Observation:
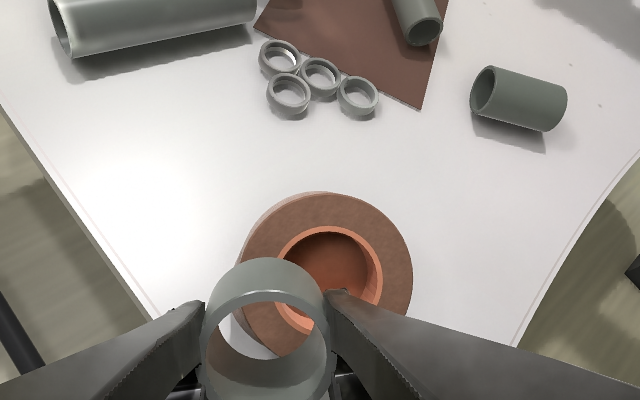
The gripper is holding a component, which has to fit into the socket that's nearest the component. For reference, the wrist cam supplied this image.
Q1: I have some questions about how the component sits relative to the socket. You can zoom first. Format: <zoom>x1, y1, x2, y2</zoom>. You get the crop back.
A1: <zoom>70, 20, 450, 400</zoom>
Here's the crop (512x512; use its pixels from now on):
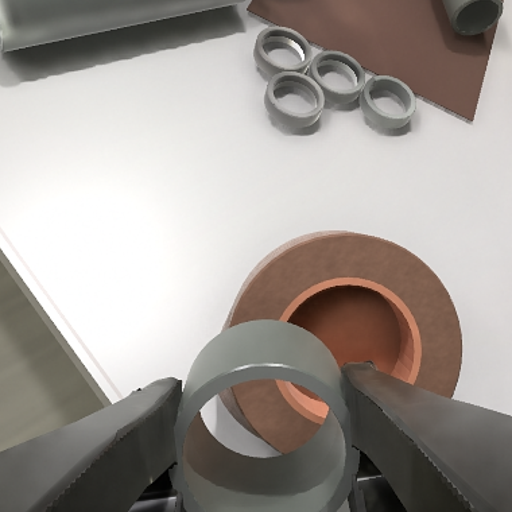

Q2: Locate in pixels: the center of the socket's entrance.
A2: (347, 353)

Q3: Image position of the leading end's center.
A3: (265, 395)

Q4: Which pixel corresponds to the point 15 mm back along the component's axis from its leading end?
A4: (265, 434)

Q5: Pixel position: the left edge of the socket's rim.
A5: (278, 355)

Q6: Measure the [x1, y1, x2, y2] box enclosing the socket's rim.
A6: [278, 284, 414, 421]

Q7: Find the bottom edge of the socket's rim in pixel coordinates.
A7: (347, 421)

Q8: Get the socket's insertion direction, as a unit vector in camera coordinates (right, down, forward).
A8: [-0.13, -0.05, 0.99]

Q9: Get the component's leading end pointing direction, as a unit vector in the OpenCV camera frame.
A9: [-0.10, -0.16, 0.98]

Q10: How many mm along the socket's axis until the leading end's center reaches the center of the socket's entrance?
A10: Hard to tell when looking along the axis: about 20 to 36 mm. A look from the side would settle it.

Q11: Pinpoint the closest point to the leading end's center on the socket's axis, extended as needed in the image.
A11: (374, 392)

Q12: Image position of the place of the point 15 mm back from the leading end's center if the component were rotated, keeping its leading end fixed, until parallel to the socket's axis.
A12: (267, 423)

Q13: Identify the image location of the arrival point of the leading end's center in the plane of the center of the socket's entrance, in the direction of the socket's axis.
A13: (261, 354)

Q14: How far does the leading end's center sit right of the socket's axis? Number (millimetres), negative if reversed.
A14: -18.4

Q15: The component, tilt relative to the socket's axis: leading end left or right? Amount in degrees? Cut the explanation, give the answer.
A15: 1 degree right

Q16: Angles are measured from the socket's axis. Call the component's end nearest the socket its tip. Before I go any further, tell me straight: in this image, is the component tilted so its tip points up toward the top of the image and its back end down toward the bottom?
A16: Yes

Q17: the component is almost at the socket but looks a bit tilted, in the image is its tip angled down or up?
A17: its tip is angled up.

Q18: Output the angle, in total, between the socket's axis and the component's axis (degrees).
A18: 7
